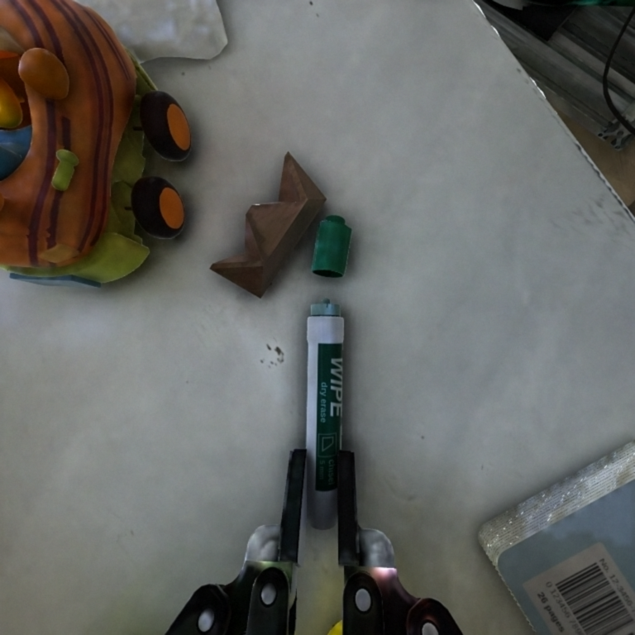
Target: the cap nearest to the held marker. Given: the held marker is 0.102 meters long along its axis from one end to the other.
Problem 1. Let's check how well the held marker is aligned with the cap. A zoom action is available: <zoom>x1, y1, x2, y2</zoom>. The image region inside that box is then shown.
<zoom>230, 190, 420, 380</zoom>
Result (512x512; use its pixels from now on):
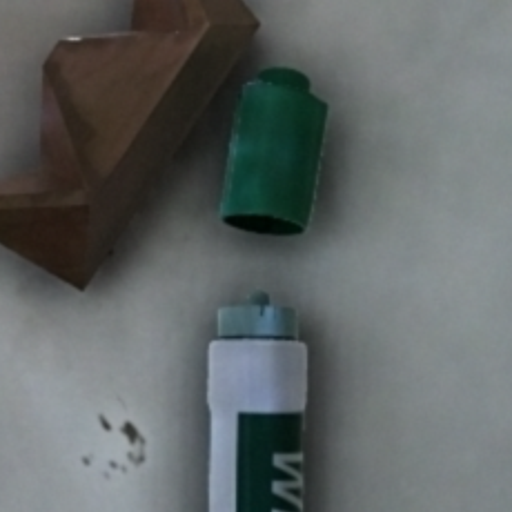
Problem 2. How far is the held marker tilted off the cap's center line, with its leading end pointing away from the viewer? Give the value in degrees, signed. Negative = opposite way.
0
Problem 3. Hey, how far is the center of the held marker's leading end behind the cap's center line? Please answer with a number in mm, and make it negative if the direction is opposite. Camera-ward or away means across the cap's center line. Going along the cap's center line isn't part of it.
-1.7
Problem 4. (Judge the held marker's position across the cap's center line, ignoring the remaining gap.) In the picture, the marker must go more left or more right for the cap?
More left
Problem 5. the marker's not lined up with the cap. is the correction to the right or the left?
to the left
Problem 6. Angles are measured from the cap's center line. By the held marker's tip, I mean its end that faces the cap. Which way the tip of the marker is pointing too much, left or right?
It points too much to the left.
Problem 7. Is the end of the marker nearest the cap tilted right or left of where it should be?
left
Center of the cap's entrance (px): (263, 225)
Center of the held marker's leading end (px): (259, 289)
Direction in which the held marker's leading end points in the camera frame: [0.02, -1.00, 0.05]
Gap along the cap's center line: 11.9 mm
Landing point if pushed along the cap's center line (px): (268, 223)
